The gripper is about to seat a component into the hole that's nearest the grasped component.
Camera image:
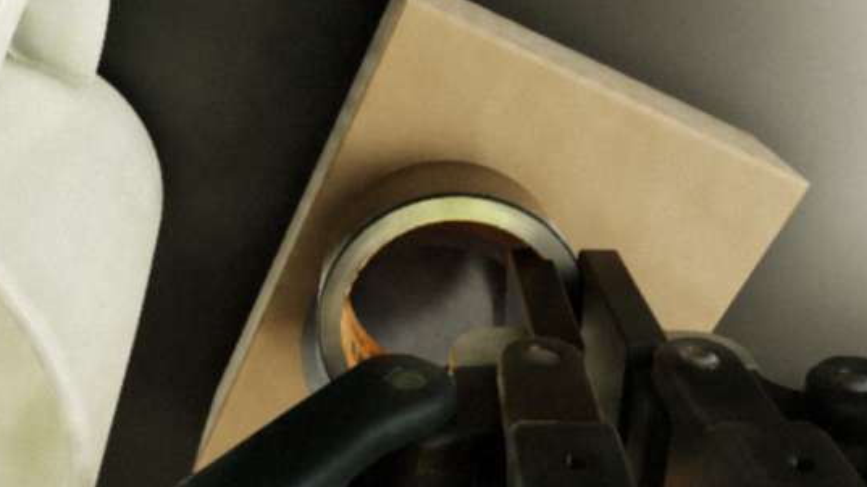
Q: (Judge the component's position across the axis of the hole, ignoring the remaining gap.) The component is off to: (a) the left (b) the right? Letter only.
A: b

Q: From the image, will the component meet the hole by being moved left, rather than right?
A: Yes

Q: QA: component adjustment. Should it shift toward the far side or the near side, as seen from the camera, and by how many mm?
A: Far side, 20 mm

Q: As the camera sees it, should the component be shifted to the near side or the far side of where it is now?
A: the far side

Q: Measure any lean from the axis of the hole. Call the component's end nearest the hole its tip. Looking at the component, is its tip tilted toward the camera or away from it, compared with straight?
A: away
